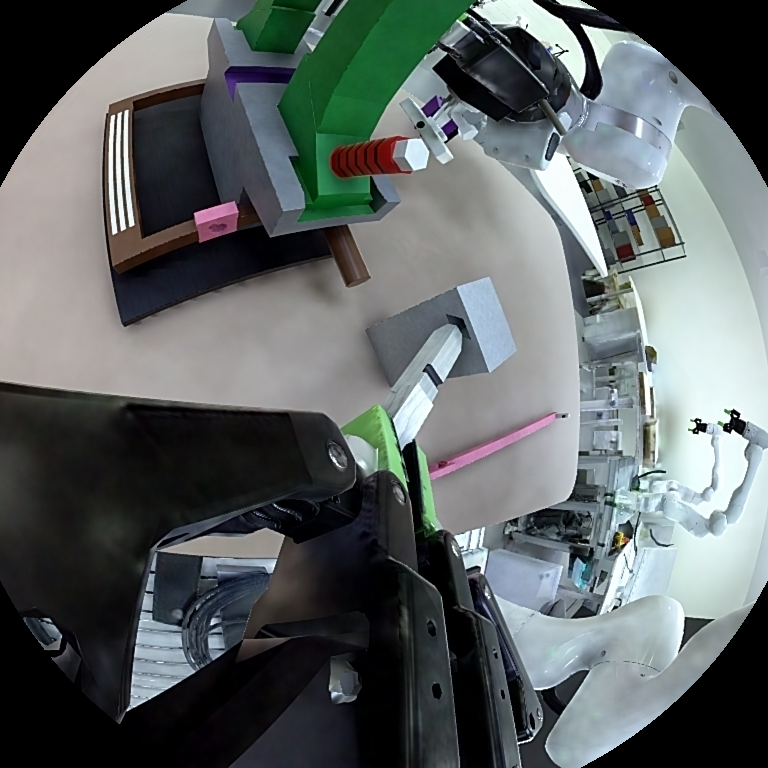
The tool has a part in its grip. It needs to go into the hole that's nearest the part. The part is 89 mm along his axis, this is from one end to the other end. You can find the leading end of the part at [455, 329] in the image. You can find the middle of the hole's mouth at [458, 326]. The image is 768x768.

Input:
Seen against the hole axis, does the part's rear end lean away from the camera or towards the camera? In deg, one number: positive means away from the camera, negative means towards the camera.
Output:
-8.2
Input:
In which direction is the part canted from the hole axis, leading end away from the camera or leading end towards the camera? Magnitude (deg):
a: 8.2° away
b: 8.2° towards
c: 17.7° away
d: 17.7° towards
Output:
a
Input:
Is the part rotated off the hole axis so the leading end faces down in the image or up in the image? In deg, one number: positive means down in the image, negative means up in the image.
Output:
-17.2
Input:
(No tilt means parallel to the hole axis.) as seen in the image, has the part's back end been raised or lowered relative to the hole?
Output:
it's been lowered.
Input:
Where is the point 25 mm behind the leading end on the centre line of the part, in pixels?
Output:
[438, 355]
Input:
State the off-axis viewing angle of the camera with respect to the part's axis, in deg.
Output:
36.0
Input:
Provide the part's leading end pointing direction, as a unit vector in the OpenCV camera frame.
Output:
[0.49, -0.63, 0.61]
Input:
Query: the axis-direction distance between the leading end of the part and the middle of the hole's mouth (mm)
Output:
3
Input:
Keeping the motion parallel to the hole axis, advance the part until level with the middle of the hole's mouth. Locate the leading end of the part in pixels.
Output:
[458, 327]
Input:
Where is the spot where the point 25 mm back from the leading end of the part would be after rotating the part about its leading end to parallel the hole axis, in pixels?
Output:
[425, 344]
